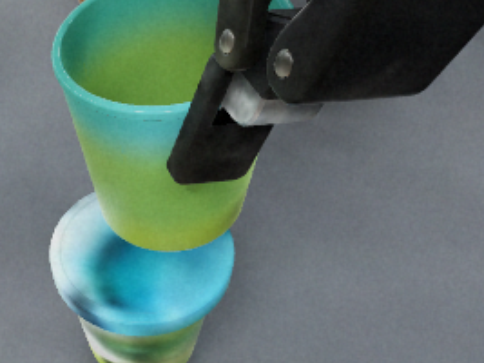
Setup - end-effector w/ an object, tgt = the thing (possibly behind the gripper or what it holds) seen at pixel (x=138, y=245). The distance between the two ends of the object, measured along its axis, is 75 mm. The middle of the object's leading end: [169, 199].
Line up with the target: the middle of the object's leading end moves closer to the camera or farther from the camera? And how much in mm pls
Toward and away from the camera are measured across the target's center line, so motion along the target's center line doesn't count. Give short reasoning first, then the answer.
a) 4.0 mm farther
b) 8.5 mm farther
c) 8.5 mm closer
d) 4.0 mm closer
Lower end at [169, 199], target at [138, 245]
Gap along the axis ≈ 18.1 mm
Pushed straight on, it lands at [167, 228]
Its miss has a component of 16.7 px farther from the camera
Scale that way ≈ 1.96 px/mm
Offset = 16.7 / 1.96 = 8.5 mm
So: c

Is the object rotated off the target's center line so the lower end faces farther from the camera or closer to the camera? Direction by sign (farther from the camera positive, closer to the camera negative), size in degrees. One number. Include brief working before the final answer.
Lower end at [169, 199]
50 mm back along its center line: [167, 99]
If it were straight, that would be at [173, 96]
The difference has a component of 1.9 px closer to the camera
At about 2.09 px/mm, that's 1.9 / 2.09 = 0.9 mm
Its rear end leans asin(0.9 / 50) = 1° that way, so its lower end points farther from the camera
So: 1

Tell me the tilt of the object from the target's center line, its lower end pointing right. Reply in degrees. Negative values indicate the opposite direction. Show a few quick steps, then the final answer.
Lower end at [169, 199]
50 mm back along its center line: [167, 99]
If it were straight, that would be at [173, 96]
The difference has a component of 5.7 px left
At about 3.33 px/mm, that's 5.7 / 3.33 = 1.7 mm
Its rear end leans asin(1.7 / 50) = 2° that way, so its lower end points right
So: 2
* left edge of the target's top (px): [49, 244]
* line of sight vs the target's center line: 36°
